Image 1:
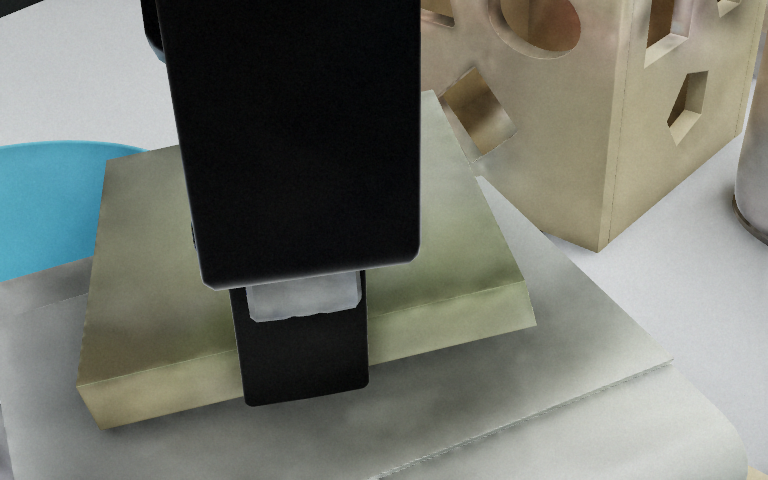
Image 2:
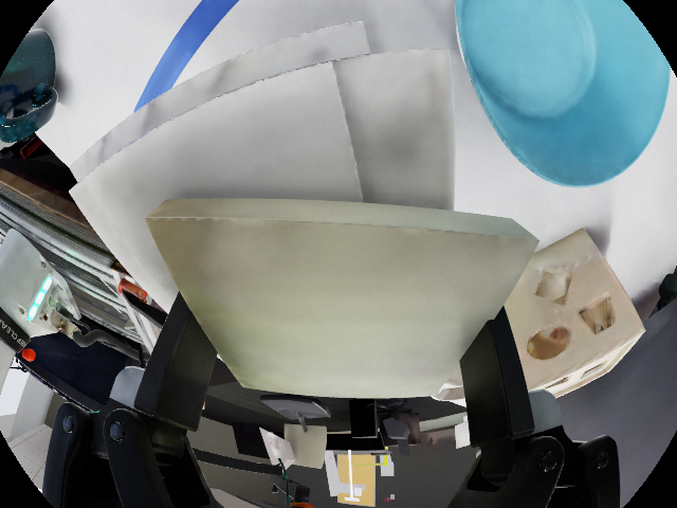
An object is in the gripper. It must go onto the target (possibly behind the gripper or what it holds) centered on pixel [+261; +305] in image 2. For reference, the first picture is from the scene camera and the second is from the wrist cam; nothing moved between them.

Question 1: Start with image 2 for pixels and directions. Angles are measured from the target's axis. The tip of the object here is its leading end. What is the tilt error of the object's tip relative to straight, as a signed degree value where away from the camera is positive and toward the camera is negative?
+5°
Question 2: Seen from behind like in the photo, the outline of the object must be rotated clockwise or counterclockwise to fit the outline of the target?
counterclockwise
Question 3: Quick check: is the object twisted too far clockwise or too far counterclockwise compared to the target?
clockwise
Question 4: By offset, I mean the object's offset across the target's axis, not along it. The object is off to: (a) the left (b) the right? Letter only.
b
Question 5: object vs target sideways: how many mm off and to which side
23.2 mm, right
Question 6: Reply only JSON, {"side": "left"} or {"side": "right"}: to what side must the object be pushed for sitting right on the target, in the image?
{"side": "left"}
